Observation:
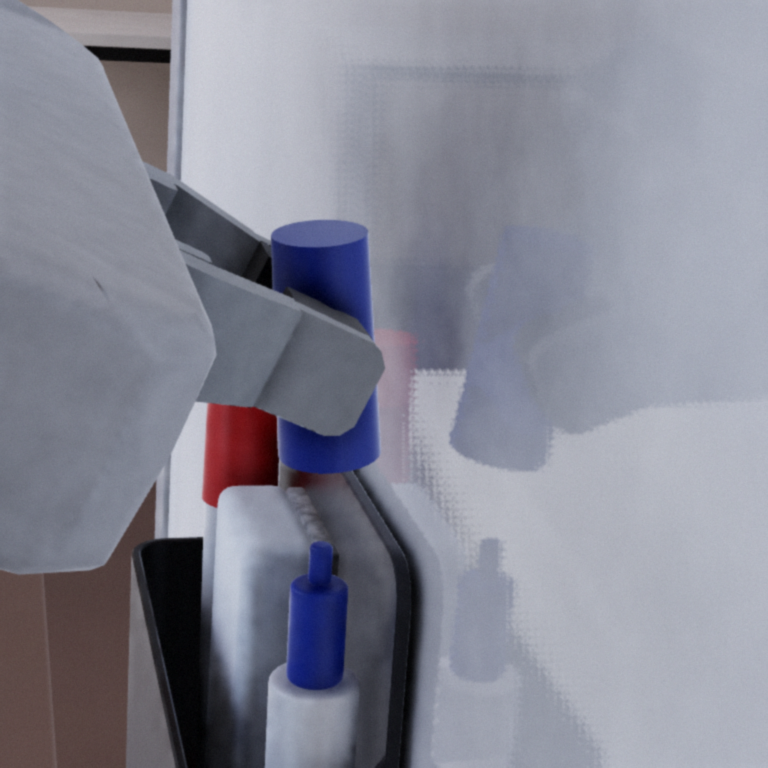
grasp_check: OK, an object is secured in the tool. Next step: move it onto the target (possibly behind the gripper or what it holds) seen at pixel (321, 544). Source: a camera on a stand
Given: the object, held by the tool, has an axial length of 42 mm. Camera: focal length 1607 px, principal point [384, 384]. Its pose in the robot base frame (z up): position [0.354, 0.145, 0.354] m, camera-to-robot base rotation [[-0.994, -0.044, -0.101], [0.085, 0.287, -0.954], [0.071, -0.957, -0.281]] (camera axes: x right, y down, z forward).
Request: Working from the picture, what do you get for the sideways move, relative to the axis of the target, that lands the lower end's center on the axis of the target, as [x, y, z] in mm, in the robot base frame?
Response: [0.4, 0.4, 0.0]
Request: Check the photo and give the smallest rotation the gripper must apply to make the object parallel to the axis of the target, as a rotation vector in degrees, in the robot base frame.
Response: [5, -6, 0]
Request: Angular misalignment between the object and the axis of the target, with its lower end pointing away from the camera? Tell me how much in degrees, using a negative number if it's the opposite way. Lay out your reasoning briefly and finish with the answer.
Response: If it were straight, the object would be seen about 71° from end-on
It's seen about 66° from end-on
Its back end leans 71 - 66 = 5° towards the camera, so its lower end points away from the camera
Answer: 5
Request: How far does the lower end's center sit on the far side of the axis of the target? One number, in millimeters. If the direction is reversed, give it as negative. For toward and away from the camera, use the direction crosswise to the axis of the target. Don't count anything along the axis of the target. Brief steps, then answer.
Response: Lower end at [329, 451], target at [321, 544]
Gap along the axis ≈ 18.1 mm
Pushed straight on, it lands at [323, 543]
Its miss has a component of 0.8 px away from the camera
Scale that way ≈ 2.03 px/mm
Offset = 0.8 / 2.03 = 0.4 mm
Answer: 0.4
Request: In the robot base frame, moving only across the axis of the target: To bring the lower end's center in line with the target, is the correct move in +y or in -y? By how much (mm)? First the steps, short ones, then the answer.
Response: Move right ≈ -0.4 mm, along [-1.00, 0.07, 0.00]
Move away from the camera ≈ -0.4 mm, along [-0.07, -1.00, 0.00]
y: -0.4 × 0.07 + -0.4 × -1.0 = 0.4 mm
Answer: 0.4 mm +y
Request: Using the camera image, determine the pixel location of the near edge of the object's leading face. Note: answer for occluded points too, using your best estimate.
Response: [328, 473]
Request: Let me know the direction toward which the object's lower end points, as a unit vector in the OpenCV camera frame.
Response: [0.03, 0.93, 0.37]
